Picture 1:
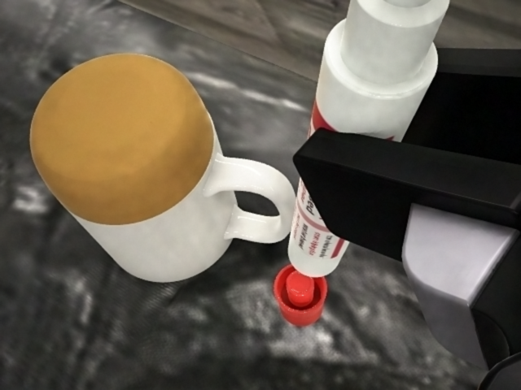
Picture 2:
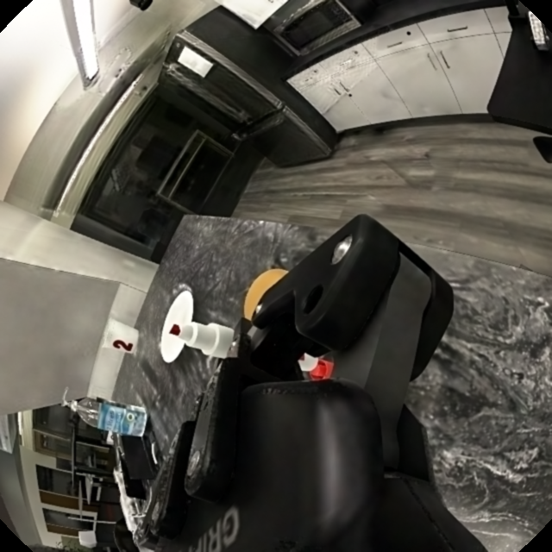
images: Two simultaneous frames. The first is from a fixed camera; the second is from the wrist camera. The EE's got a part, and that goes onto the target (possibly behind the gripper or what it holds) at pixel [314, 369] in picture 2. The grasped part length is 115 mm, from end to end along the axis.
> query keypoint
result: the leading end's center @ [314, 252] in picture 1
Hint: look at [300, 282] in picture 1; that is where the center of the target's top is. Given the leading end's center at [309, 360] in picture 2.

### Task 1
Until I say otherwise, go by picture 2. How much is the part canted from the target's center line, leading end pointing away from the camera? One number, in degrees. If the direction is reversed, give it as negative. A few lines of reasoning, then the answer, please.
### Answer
If it were straight, the part would be seen about 40° from end-on
It's seen about 33° from end-on
Its back end leans 40 - 33 = 7° nearer to the camera, so its leading end points further from the camera
Answer: 7

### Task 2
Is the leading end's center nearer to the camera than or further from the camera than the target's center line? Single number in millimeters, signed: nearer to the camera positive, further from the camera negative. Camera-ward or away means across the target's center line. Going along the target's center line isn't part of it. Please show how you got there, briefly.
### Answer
Picture 2: leading end at [309, 360], target at [314, 369]
Picture 1: leading end at [314, 252], target at [300, 282]
Let g be the gap along the axis, d the offset away from picture 2's camera, and s the offset downward in picture 2
s ≈ -6.4 mm
In picture 2 it looks 5.7 mm out along the axis: 0.61 g + 0.79 d + 0.02 s = 5.7
In picture 1 it looks 5.0 mm across the axis (right is positive): -0.97 d - 0.24 s = 5.0
Solving: g = 14.2 mm, d = -3.6 mm
Answer: 3.6
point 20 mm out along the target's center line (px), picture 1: [298, 262]
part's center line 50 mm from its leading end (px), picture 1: [337, 181]
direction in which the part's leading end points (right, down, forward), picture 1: [-0.01, 0.43, 0.90]
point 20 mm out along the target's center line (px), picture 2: [298, 366]
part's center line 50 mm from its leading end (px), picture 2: [265, 351]
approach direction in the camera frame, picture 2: [0.71, 0.37, 0.59]
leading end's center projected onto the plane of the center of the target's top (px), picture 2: [319, 362]
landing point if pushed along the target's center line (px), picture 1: [313, 267]

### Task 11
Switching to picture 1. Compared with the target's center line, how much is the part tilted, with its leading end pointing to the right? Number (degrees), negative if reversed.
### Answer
-6

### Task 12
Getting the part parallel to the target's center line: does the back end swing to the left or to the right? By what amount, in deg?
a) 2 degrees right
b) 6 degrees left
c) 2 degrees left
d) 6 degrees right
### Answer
b
